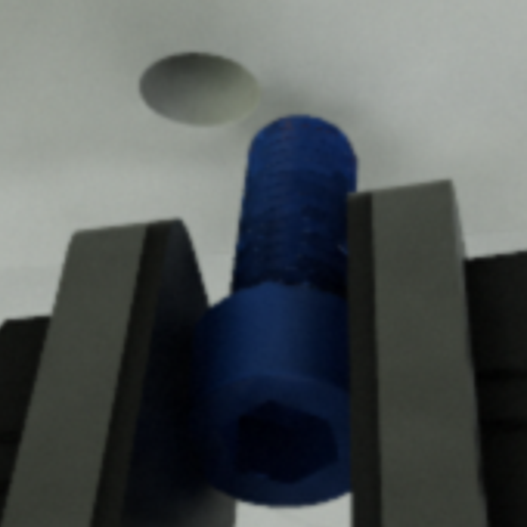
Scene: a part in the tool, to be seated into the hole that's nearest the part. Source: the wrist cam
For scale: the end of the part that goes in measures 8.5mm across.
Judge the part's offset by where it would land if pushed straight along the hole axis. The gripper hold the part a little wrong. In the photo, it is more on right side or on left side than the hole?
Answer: Right side
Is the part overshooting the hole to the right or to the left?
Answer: right
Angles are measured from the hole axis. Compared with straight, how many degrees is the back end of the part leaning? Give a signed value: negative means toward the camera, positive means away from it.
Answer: -13°
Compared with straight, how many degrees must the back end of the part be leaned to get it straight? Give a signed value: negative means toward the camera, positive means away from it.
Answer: +13°
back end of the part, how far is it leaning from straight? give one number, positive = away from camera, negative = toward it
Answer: -13°
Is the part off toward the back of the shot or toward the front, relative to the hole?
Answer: Toward the back
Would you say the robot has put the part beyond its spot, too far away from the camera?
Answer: Yes
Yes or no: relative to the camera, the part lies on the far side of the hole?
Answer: Yes
